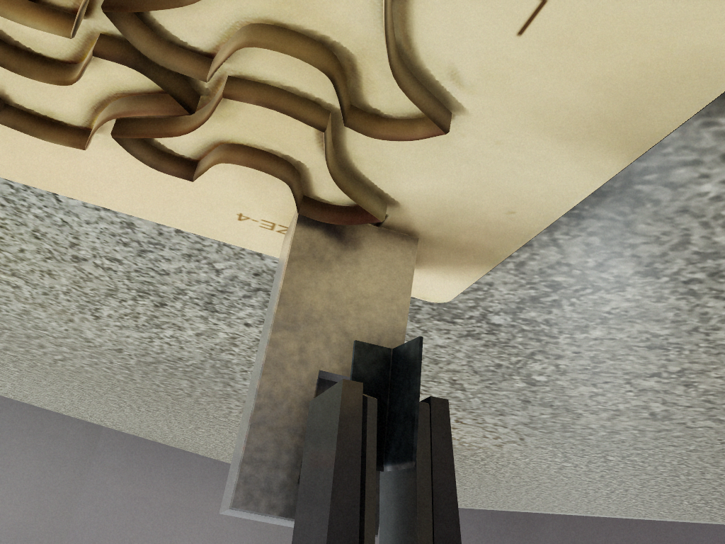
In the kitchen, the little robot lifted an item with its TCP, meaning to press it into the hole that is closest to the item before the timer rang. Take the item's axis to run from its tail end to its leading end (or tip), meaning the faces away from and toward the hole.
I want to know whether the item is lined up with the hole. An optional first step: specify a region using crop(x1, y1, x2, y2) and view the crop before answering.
crop(190, 270, 450, 530)
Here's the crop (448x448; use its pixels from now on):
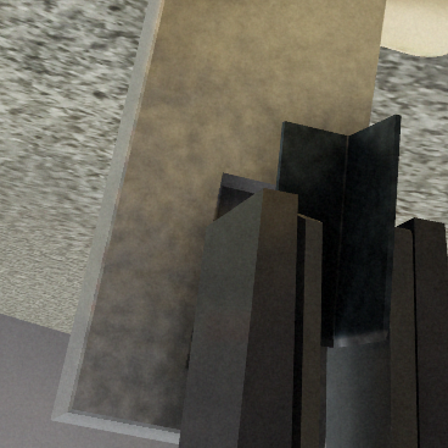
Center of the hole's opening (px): (247, 276)
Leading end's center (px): (308, 232)
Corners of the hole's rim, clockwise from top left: (222, 172), (304, 191), (273, 386), (185, 368)
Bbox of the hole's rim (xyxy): [185, 172, 304, 386]
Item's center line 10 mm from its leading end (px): (349, 218)
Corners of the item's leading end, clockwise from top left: (282, 122), (351, 138), (335, 348), (260, 337)
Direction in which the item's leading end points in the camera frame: [-0.44, 0.32, 0.84]
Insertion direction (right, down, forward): [-0.29, 0.37, 0.89]
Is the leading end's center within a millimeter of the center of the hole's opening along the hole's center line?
No
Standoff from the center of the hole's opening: 35 mm
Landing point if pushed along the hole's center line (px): (236, 279)
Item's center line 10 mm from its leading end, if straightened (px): (335, 215)
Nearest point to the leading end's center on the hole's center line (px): (321, 230)
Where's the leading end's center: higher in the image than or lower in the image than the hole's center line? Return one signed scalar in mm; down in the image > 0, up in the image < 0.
0
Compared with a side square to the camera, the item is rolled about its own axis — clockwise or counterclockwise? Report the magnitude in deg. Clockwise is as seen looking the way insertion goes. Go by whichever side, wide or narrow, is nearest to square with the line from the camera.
Clockwise, 26 degrees
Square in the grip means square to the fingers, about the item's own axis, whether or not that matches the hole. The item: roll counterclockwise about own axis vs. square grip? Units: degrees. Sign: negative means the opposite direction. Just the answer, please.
-1
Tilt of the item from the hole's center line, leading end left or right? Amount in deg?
Left, 9 degrees
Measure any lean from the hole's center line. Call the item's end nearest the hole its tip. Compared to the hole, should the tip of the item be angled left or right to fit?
Right.
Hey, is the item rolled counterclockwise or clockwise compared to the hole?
Counterclockwise
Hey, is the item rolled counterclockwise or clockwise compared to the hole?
Counterclockwise
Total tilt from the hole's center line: 10 degrees
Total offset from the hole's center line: 2 mm
